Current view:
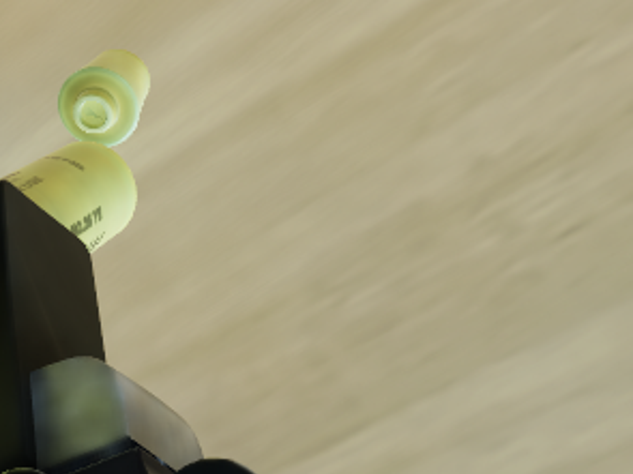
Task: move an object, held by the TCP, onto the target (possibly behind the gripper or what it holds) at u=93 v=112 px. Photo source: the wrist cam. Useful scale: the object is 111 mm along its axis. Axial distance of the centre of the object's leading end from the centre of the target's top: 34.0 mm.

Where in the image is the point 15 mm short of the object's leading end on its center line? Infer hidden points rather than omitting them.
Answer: x=65, y=204
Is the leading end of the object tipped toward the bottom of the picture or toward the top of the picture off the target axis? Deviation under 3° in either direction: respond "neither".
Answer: down
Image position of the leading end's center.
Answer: x=91, y=188
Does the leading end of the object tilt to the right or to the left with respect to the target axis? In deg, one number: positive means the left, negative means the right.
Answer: -5.1
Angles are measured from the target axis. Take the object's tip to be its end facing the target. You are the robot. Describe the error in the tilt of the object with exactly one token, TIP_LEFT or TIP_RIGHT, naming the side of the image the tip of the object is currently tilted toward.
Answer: TIP_RIGHT
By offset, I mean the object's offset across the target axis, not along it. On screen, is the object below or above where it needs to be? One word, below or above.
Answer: below
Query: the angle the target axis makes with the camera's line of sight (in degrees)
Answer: 21.5
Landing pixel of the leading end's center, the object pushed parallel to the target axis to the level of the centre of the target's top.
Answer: x=125, y=132
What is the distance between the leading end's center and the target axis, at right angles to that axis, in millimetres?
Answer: 8.1
